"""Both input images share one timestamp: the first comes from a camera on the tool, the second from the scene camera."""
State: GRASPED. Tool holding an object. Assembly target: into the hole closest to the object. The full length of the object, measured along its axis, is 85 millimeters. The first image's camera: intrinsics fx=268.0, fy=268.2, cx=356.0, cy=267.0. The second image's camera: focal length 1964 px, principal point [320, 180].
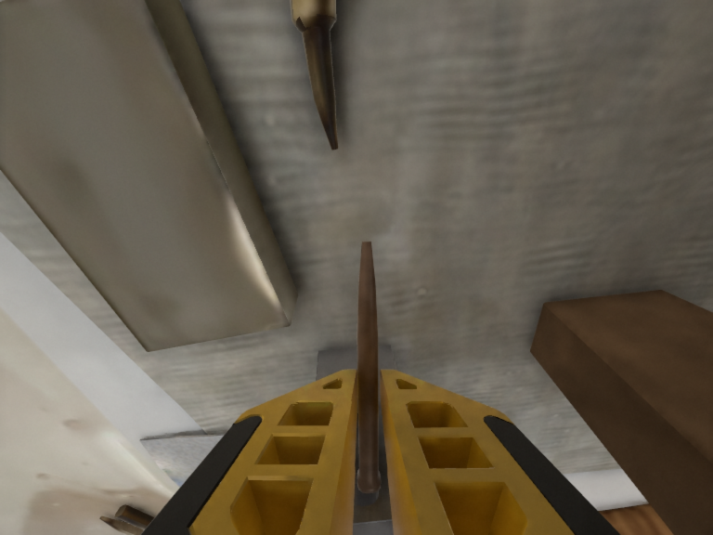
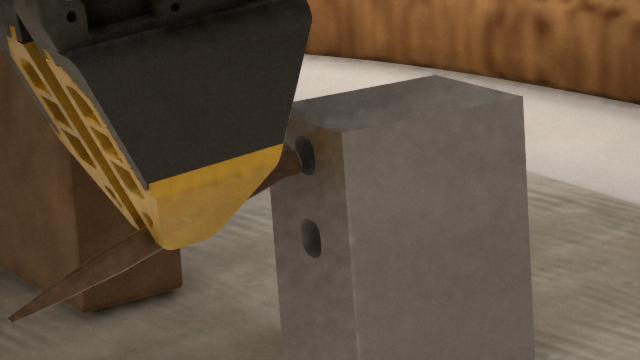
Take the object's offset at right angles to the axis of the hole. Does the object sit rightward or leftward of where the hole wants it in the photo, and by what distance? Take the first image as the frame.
Rightward, 1.8 mm
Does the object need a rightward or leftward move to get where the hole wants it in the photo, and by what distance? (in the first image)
Leftward, 1.8 mm
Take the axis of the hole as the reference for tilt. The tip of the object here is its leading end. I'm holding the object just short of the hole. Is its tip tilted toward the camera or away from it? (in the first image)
Toward the camera.
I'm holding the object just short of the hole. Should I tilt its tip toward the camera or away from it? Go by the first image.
Away from the camera.
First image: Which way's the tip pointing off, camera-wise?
Toward the camera.
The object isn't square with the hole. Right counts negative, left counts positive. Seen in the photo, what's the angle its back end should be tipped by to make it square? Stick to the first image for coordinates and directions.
2°
